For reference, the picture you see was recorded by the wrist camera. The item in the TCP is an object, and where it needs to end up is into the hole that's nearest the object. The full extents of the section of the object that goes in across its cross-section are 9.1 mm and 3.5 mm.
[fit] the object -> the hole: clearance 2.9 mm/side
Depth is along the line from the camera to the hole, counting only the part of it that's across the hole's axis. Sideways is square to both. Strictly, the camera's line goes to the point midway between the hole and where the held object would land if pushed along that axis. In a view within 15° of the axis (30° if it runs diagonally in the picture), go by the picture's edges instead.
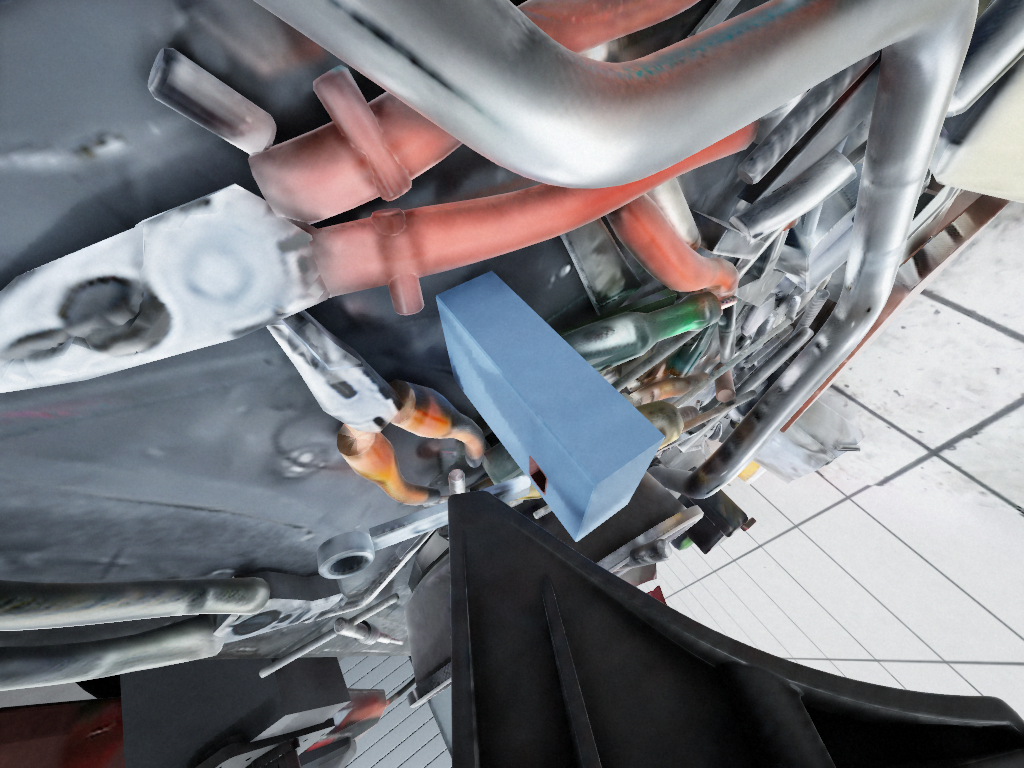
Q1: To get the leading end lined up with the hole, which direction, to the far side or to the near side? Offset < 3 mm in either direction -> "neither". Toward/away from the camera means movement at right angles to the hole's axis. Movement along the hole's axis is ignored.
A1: Far side
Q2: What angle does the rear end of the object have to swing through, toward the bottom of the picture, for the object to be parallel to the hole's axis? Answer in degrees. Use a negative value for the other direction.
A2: +13
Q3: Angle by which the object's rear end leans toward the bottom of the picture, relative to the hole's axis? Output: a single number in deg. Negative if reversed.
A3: -13
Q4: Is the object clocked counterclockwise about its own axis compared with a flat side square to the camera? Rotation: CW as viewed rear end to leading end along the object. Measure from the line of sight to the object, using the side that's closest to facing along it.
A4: Yes
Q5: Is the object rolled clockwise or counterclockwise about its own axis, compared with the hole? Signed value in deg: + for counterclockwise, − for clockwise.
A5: +5
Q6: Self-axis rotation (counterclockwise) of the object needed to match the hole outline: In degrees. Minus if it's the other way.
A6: -5
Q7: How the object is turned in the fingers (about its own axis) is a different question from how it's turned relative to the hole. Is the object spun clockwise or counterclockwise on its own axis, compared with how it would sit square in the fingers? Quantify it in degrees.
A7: Counterclockwise, 1 degree
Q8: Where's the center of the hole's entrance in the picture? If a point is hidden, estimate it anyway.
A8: (537, 475)
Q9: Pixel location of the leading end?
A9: (527, 484)
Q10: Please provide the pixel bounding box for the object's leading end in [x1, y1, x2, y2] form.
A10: [523, 472, 530, 495]
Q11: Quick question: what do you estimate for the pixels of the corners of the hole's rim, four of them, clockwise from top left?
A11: (530, 456), (546, 477), (544, 494), (529, 474)
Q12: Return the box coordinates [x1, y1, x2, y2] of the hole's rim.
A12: [529, 456, 546, 494]
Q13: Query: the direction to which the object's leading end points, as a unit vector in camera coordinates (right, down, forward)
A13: [0.91, -0.24, 0.33]
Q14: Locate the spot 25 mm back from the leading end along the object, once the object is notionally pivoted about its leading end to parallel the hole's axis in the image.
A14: (462, 526)
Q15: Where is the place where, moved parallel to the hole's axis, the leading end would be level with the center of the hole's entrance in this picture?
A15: (543, 474)
